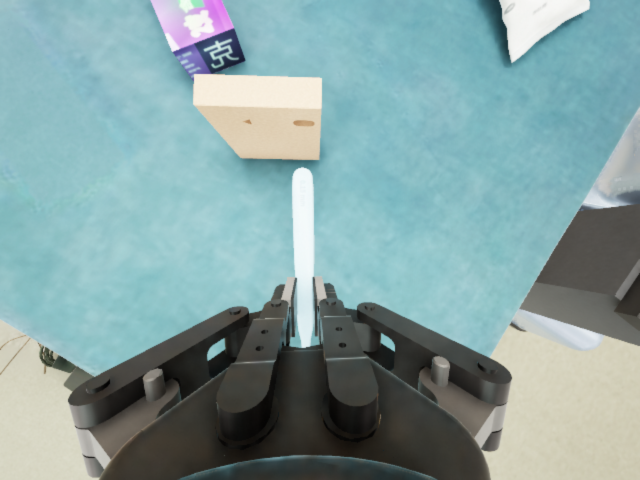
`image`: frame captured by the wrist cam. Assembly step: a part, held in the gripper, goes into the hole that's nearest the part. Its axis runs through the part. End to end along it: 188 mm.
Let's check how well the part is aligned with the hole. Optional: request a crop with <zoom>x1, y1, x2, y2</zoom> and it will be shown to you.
<zoom>250, 90, 400, 240</zoom>
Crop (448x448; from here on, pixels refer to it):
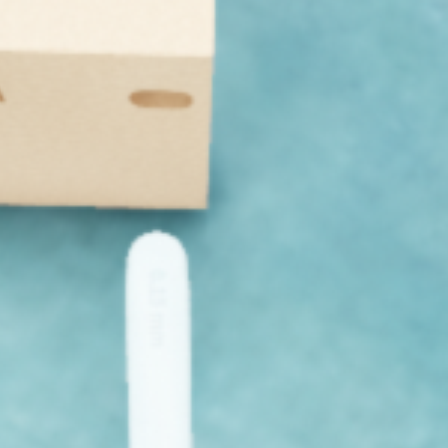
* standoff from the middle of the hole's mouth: 33.4 mm
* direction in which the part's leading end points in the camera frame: [-0.01, -0.98, 0.19]
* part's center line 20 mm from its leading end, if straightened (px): [155, 313]
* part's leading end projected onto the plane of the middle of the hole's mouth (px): [159, 100]
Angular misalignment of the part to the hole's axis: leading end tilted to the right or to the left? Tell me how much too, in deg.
1° left
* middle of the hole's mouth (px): [161, 99]
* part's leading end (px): [157, 233]
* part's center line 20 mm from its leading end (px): [156, 308]
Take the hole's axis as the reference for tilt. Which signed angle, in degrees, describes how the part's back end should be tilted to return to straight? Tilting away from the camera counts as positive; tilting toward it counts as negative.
+10°
